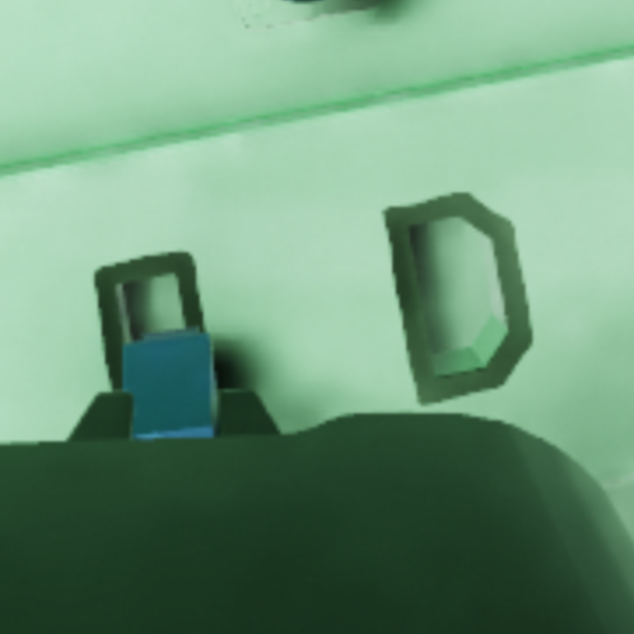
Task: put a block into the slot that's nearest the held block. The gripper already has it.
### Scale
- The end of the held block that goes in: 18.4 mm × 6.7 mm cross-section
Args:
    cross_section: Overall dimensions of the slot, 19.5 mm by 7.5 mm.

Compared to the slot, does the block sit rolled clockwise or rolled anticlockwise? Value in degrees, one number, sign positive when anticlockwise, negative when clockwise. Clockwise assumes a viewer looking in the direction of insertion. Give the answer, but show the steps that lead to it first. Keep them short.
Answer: Across its leading end, its midline runs from (151, 412) to (208, 404)
Matched to the slot, that would run from (151, 414) to (207, 403)
So it's rolled about 3° clockwise
Answer: -3

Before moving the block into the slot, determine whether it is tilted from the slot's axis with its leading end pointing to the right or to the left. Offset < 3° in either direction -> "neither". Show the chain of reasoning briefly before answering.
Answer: Leading end at (179, 408)
10 mm back along its center line: (177, 434)
If it were straight, that would be at (178, 433)
The difference has a component of 1.2 px to the left
At about 9.04 px/mm, that's 1.2 / 9.04 = 0.1 mm
Its rear end leans asin(0.1 / 10) = 1° that way, so its leading end points to the right
Answer: neither

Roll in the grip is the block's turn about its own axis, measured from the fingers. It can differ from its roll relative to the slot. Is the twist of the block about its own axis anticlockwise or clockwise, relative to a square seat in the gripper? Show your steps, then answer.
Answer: Across its leading end, its midline runs from (151, 412) to (208, 404)
Square in the fingers, that would run from (151, 409) to (208, 407)
So it's rolled about 6° anticlockwise
Answer: Anticlockwise

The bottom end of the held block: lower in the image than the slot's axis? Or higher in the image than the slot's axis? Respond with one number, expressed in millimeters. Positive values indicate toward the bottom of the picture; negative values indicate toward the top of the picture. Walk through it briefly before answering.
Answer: Leading end at (179, 408), slot at (158, 360)
Gap along the axis ≈ 3.1 mm
Pushed straight in, it lands at (180, 401)
Its miss has a component of 41.6 px toward the bottom of the picture
Scale that way ≈ 8.63 px/mm
Offset = 41.6 / 8.63 = 4.8 mm
Answer: 4.8

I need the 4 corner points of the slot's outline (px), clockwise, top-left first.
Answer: (114, 284), (176, 272), (203, 436), (141, 449)

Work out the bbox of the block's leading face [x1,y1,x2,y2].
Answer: [142, 325, 216, 492]

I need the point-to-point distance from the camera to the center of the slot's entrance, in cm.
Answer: 20.5 cm

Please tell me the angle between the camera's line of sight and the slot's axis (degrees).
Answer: 13°
